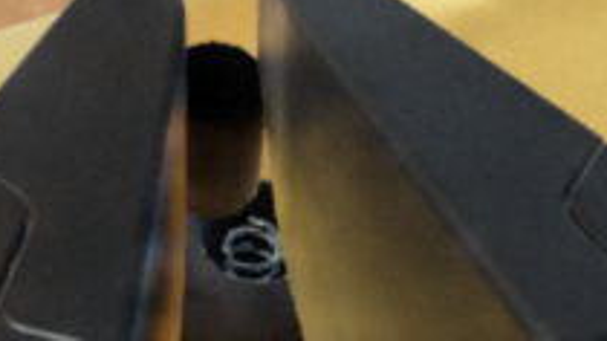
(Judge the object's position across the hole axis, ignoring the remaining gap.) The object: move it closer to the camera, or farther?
Farther
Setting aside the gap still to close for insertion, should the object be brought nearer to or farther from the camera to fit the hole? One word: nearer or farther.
farther
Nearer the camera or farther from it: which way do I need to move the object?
Farther from it.
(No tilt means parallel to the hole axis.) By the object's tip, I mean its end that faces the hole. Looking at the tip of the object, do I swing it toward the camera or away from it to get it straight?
Toward
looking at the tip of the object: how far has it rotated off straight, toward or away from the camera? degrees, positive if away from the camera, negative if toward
+8.6°
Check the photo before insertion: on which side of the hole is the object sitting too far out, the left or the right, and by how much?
The left, 3.7 mm
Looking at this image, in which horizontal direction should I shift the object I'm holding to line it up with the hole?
To the right.
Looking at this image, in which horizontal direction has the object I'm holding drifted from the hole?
To the left.
